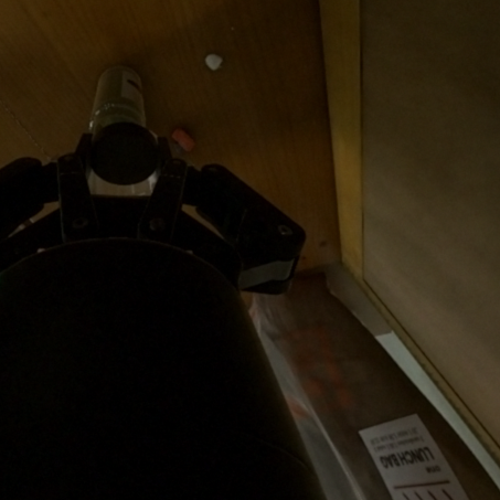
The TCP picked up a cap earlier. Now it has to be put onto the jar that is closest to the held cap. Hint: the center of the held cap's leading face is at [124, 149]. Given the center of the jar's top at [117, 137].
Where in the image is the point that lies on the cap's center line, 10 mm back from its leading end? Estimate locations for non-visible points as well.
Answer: [124, 159]
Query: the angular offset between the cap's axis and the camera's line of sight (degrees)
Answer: 39°
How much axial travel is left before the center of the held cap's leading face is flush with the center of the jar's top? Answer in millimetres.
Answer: 16.1 mm
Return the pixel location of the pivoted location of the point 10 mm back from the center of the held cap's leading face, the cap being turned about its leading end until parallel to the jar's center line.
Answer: [124, 159]
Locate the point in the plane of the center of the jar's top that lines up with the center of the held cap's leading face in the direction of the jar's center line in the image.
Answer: [125, 135]
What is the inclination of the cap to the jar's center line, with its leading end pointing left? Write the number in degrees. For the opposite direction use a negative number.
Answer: -1
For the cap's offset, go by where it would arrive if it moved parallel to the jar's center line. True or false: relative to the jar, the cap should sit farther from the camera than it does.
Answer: True
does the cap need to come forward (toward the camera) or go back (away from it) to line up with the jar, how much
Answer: back, 2.0 mm
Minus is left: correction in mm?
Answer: -5.4 mm
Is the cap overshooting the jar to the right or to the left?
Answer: right
